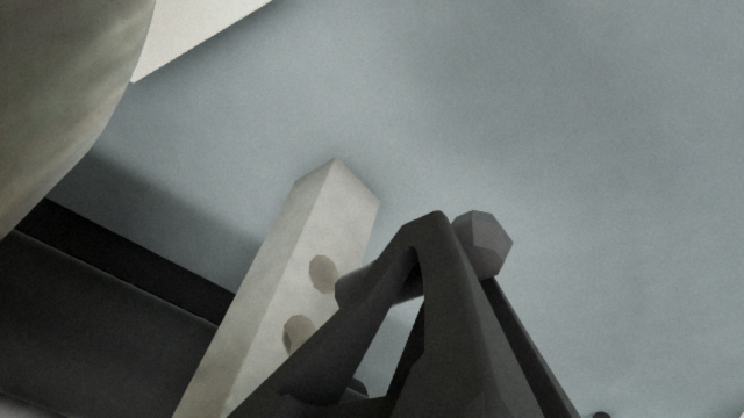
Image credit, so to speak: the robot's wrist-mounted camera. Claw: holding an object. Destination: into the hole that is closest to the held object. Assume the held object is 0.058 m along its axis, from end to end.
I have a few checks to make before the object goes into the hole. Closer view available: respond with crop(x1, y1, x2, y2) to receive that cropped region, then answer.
crop(200, 68, 550, 418)
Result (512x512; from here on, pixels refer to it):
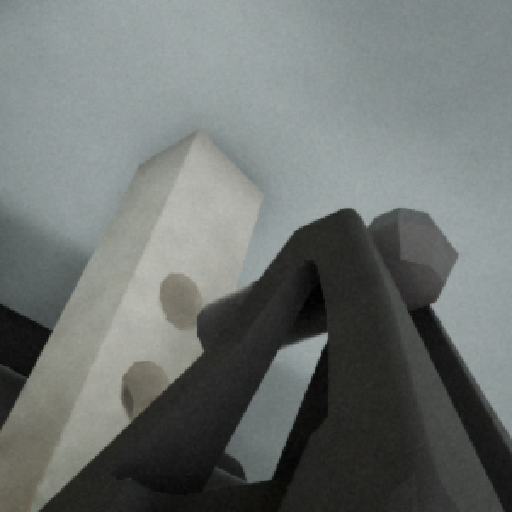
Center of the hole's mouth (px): [147, 394]
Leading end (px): [220, 335]
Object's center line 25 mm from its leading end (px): [306, 300]
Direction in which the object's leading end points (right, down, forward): [-0.75, 0.40, 0.52]
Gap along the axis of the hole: 31.2 mm
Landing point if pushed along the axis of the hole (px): [135, 362]
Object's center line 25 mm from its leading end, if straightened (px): [305, 307]
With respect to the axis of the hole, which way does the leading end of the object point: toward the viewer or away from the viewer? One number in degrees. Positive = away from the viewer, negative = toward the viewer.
-3
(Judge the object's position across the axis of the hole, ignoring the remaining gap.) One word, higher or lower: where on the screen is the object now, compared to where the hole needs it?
higher
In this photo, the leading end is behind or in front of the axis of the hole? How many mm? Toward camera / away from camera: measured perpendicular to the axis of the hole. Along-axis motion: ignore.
In front, 1.4 mm
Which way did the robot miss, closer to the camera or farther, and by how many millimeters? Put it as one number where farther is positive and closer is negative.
-1.4 mm
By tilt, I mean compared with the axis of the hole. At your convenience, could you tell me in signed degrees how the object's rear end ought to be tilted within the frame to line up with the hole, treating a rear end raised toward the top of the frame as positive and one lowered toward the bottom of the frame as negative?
-3°
